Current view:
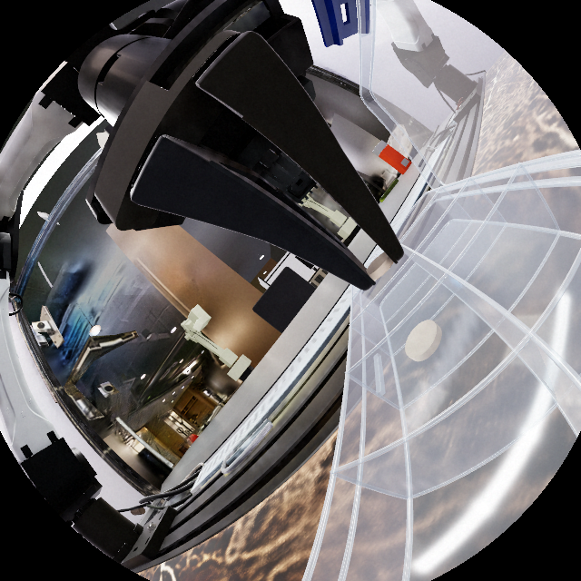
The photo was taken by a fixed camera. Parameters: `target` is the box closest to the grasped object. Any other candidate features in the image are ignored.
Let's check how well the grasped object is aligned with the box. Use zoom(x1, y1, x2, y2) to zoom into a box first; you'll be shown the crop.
zoom(320, 180, 490, 350)
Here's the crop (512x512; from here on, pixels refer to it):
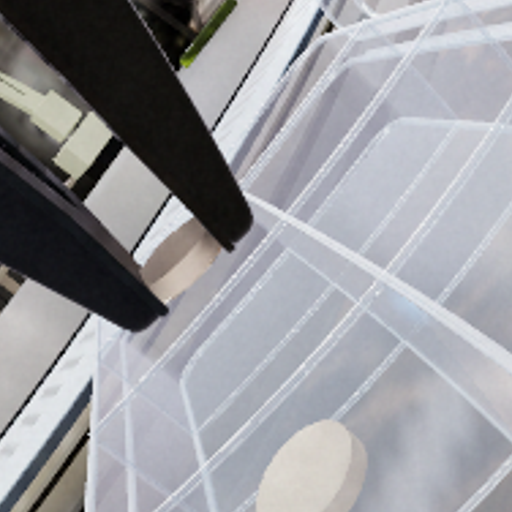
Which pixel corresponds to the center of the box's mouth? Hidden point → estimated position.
(175, 300)
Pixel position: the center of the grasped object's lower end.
(194, 274)
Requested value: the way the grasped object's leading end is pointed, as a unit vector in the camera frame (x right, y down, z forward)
[0.73, 0.68, 0.03]
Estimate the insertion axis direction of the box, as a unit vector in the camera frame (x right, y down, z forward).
[0.79, 0.61, -0.03]
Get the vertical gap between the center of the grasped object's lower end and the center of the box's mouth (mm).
1.2 mm
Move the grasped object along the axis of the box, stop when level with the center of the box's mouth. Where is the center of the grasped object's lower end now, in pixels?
(201, 280)
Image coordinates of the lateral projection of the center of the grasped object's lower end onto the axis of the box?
(167, 294)
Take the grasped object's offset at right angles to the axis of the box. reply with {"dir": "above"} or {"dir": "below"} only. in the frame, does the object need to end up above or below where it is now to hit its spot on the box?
{"dir": "below"}
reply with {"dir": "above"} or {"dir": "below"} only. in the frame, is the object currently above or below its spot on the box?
{"dir": "above"}
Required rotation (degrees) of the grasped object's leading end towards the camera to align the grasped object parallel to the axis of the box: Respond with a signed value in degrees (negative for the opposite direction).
1.5
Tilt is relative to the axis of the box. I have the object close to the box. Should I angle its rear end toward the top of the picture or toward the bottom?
Bottom
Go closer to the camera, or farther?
Farther.
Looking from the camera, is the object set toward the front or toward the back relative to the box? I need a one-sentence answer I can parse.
It is set toward the front.
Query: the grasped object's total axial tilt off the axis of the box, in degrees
6.0 deg
